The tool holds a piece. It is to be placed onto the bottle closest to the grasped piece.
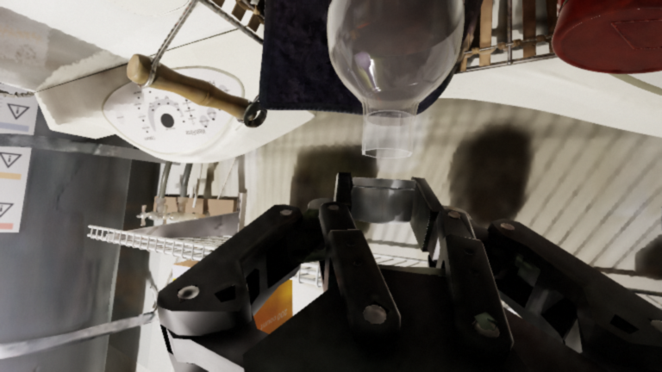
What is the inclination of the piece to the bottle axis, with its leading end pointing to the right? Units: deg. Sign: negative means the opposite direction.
0
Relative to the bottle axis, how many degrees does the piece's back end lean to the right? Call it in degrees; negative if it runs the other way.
0
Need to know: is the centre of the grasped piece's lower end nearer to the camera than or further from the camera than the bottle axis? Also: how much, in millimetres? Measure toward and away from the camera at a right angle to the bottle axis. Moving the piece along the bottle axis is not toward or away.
Hard to tell from this view: somewhere between 10 mm nearer and 1 mm further. I'd look again from closer, or from another side.
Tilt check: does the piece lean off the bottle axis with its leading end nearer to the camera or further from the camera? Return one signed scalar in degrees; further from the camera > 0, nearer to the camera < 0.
-7
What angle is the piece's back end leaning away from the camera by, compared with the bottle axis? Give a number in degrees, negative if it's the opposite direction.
7
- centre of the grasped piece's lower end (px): [383, 178]
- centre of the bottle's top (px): [386, 153]
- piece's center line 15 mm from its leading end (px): [382, 208]
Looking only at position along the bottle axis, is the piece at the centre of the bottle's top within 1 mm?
no
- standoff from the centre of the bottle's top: 13 mm
